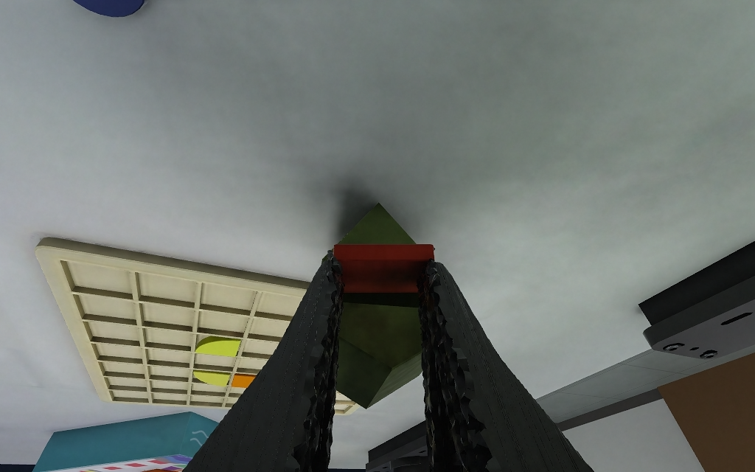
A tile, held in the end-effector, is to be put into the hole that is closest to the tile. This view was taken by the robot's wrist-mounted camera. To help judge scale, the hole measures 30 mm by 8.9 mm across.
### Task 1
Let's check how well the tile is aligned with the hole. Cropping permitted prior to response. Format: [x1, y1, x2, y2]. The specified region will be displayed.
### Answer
[270, 160, 450, 340]
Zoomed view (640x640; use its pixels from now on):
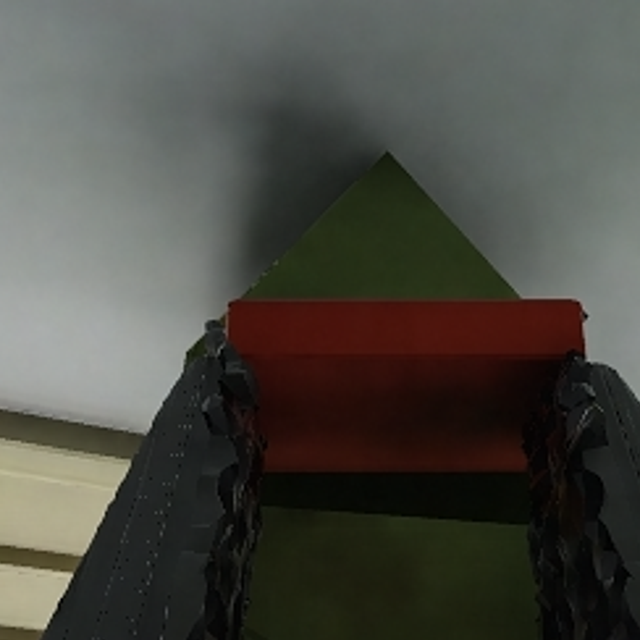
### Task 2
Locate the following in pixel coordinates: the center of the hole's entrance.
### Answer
(413, 476)
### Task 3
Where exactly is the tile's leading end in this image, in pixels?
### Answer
(391, 447)
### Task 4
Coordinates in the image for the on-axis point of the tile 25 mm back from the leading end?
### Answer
(406, 332)
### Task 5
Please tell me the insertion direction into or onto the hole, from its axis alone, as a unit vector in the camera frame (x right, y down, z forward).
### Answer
[-0.22, 0.66, 0.72]
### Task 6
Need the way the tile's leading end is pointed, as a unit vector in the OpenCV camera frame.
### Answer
[-0.04, 0.46, 0.89]
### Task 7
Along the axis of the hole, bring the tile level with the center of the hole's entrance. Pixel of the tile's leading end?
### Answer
(375, 486)
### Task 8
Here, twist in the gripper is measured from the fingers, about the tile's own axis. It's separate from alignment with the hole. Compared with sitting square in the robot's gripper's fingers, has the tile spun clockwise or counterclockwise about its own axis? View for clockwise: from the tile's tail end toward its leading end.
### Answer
Counterclockwise
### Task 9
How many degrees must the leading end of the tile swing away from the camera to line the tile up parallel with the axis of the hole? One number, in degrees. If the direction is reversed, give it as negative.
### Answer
-18
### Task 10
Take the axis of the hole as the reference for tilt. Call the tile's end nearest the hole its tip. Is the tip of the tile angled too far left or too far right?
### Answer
Too far right
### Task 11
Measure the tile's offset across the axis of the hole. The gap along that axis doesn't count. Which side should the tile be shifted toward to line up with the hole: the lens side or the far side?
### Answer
the far side
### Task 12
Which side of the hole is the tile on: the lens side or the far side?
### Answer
the lens side
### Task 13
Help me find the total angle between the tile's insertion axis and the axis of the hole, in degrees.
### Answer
18°
